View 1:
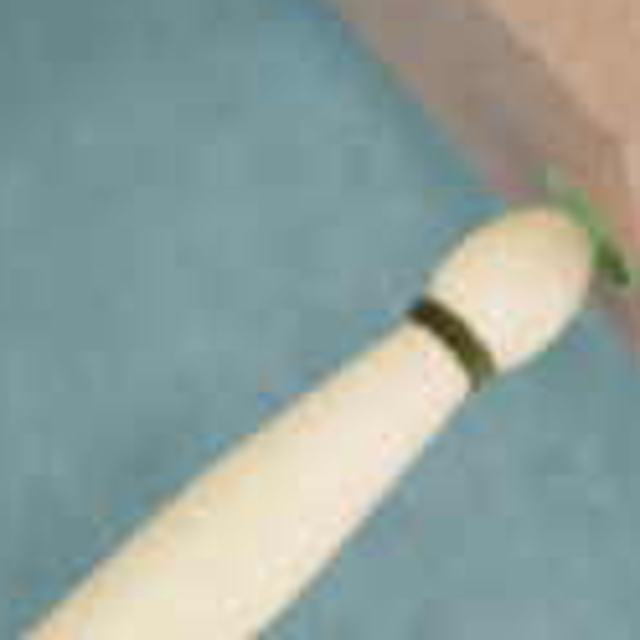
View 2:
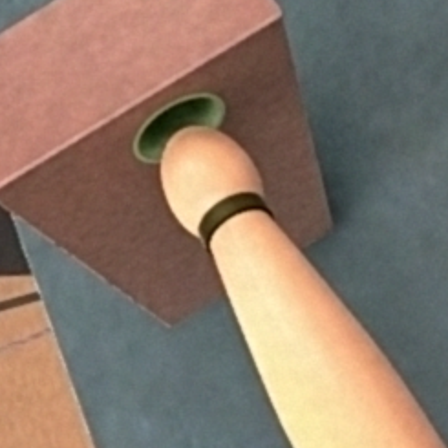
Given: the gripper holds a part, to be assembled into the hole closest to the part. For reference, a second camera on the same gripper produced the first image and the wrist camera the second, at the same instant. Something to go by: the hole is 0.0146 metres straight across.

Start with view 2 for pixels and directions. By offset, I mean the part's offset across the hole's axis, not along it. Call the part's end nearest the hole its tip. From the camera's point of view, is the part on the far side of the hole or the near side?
The far side
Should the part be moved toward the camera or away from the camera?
toward the camera
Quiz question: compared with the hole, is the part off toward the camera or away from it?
Away from it
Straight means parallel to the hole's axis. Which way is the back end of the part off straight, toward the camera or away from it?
Toward the camera, by 11°.
